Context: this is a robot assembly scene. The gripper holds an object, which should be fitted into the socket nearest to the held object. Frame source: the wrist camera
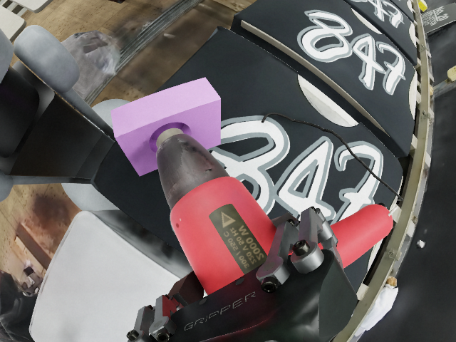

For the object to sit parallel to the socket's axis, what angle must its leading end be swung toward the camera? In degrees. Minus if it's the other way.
+1.4

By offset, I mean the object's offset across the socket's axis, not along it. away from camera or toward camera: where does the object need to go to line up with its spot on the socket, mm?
away from camera, 17.3 mm

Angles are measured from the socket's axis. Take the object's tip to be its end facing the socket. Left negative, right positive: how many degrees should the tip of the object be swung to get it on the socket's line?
4.7°

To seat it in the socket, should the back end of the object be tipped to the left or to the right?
left
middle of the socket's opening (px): [170, 139]
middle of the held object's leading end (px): [169, 139]
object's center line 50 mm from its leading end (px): [189, 174]
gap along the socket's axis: 14.5 mm
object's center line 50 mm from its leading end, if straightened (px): [185, 176]
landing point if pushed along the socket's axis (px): [166, 130]
